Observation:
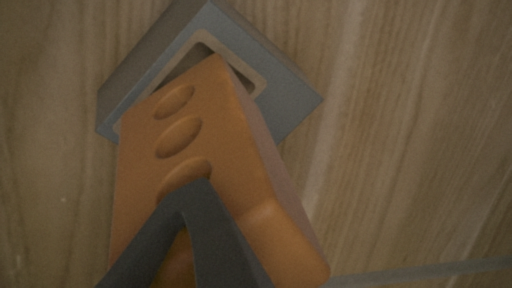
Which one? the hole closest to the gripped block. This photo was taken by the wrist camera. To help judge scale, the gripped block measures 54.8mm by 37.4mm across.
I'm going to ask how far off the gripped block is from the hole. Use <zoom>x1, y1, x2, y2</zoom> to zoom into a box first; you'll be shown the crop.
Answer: <zoom>90, 0, 310, 220</zoom>
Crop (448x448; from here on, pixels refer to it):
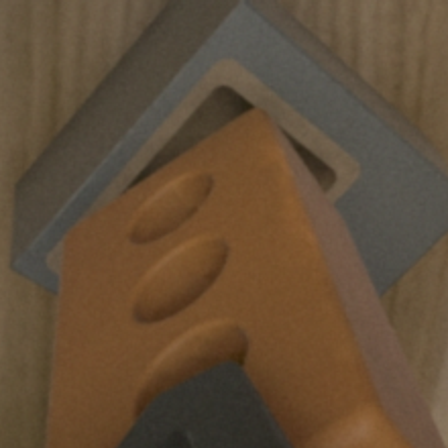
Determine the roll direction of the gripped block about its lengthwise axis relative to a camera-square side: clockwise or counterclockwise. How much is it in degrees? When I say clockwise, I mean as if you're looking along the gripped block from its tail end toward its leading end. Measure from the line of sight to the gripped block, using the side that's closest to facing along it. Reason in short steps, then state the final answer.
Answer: Across its leading end, its midline runs from (114, 285) to (301, 164)
Square to the camera, that would run from (91, 245) to (317, 206)
So it's rolled about 26° counterclockwise
=> counterclockwise, 26°
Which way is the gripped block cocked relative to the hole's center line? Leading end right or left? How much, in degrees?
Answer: right, 2°
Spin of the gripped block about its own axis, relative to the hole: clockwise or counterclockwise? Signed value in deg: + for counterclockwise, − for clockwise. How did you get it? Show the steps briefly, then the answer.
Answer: Across its leading end, its midline runs from (114, 285) to (301, 164)
Matched to the hole, that would run from (134, 302) to (282, 143)
So it's rolled about 15° clockwise
=> -15
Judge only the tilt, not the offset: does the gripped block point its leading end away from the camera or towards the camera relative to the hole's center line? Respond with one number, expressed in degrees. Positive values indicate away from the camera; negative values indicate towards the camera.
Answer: 3
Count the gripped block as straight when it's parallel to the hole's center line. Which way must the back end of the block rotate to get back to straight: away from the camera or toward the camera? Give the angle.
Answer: Away from the camera, 3°
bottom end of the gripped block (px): (206, 225)
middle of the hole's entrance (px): (205, 215)
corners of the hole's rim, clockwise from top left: (221, 79), (341, 176), (192, 332), (66, 256)
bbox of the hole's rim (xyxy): [66, 79, 341, 332]
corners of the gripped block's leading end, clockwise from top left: (63, 230), (257, 101), (341, 221), (161, 336)
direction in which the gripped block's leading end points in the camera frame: [-0.20, -0.52, 0.83]
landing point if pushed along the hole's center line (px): (203, 214)
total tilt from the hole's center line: 3°
